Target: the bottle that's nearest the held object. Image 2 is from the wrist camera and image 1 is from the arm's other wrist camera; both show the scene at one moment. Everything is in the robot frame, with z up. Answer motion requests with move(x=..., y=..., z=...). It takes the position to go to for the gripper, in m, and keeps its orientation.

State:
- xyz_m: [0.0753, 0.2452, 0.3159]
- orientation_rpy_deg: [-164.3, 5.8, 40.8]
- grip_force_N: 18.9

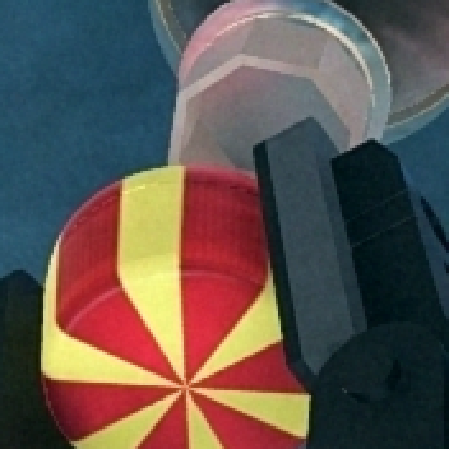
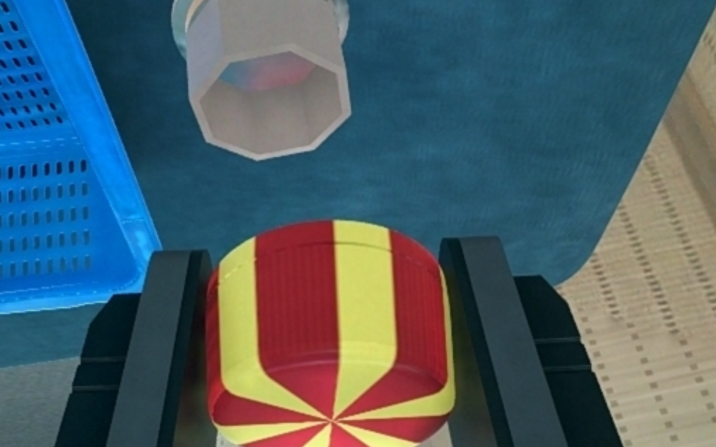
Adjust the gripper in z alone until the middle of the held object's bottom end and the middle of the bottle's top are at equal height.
move(x=0.0753, y=0.2452, z=0.2808)
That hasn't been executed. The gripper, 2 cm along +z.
move(x=0.0753, y=0.2452, z=0.3359)
